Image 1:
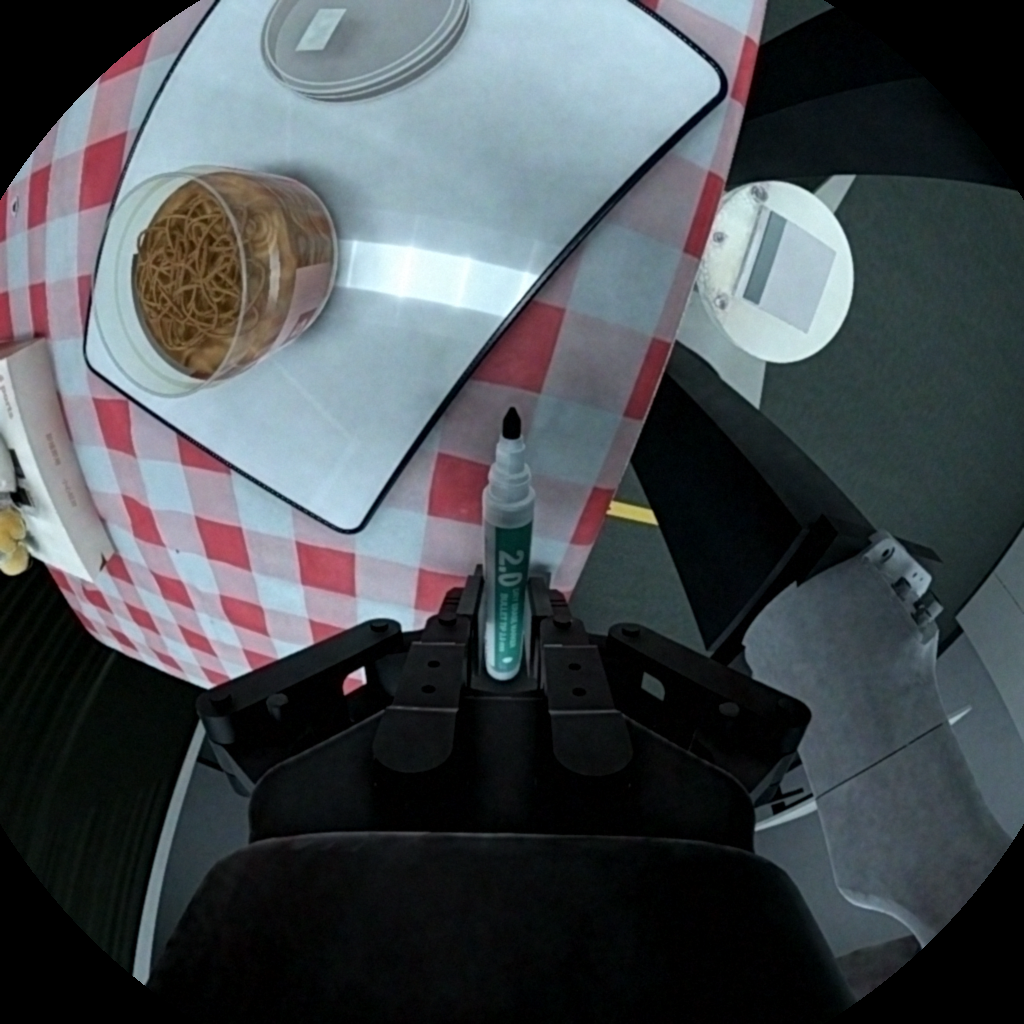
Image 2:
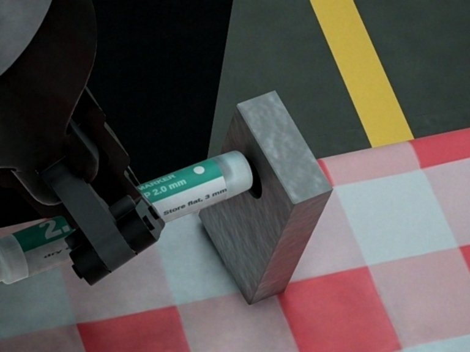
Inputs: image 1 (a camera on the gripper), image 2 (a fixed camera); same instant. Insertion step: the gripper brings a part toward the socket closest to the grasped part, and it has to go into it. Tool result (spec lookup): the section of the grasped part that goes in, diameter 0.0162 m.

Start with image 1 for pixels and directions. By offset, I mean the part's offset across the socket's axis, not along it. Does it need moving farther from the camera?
Yes.
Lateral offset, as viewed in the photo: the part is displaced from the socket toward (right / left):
Right
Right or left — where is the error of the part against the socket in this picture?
Right
